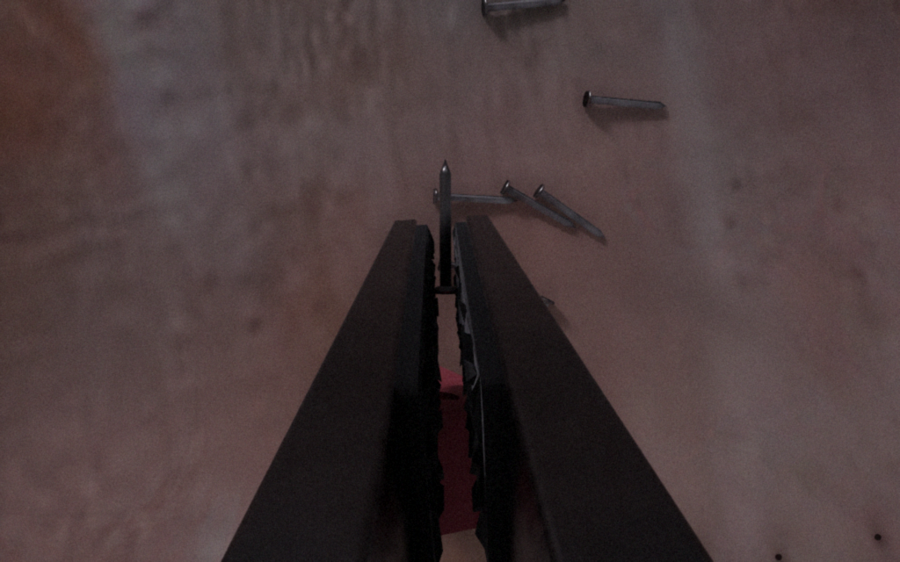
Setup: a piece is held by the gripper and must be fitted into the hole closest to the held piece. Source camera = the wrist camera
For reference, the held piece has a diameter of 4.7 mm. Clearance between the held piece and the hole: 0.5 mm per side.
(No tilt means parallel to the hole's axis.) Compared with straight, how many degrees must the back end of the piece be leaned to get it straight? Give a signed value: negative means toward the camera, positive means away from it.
+5°
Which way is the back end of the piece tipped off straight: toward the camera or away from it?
The back end is tipped toward the camera.
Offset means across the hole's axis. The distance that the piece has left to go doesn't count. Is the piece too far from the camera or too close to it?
Too close to the camera, by 3 mm.
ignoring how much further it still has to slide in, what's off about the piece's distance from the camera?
it's too close
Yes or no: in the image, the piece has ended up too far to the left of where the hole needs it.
Yes
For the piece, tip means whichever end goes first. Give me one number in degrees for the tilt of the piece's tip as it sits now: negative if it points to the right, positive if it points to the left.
-8°
